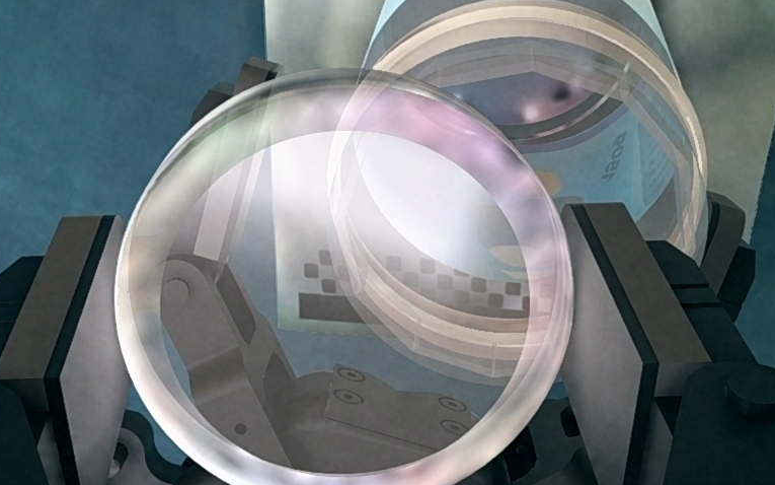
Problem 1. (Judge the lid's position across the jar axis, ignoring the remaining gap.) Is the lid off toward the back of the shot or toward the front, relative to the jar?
Toward the back

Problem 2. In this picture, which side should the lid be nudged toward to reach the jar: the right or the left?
It should be nudged toward the right.

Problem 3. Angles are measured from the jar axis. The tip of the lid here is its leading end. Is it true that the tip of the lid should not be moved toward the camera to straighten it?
No

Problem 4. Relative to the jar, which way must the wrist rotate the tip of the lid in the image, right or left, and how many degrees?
Right, 8.3 degrees

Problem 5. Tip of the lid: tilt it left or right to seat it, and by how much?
Right by 8.3°
